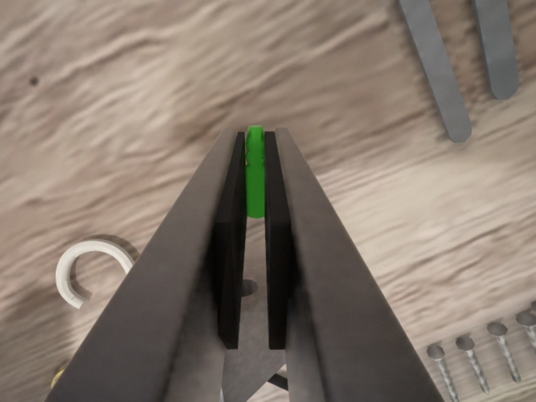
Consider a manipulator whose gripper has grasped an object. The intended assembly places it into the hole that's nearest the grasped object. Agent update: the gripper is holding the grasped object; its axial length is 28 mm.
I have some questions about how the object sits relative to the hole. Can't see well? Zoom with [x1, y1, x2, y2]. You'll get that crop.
[130, 90, 390, 350]
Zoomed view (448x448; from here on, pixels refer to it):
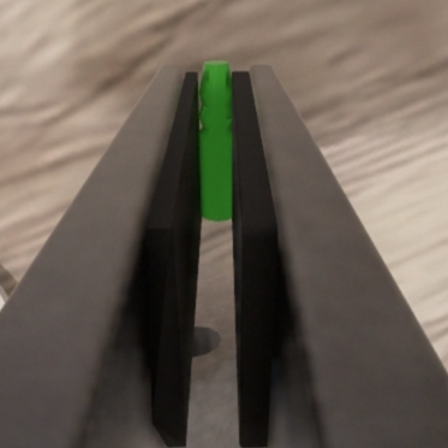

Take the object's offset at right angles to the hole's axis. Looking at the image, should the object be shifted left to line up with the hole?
Yes

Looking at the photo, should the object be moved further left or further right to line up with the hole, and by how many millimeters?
Further left, 7 mm

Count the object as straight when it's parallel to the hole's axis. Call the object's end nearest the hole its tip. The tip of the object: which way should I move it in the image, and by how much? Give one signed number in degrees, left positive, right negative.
-4°

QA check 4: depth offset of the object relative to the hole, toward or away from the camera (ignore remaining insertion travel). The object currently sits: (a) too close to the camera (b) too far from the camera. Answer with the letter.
b

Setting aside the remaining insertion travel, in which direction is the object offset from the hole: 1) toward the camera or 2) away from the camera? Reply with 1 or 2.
2

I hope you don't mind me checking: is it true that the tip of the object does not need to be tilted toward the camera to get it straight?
No

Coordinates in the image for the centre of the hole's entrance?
(193, 341)

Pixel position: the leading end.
(218, 213)

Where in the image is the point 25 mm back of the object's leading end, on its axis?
(216, 80)

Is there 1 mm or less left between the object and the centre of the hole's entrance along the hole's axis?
No

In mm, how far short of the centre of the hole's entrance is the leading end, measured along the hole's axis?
16 mm

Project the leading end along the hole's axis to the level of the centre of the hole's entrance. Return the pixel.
(226, 292)

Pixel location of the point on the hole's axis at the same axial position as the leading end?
(182, 248)

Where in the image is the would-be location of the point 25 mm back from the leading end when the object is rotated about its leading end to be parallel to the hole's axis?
(205, 78)
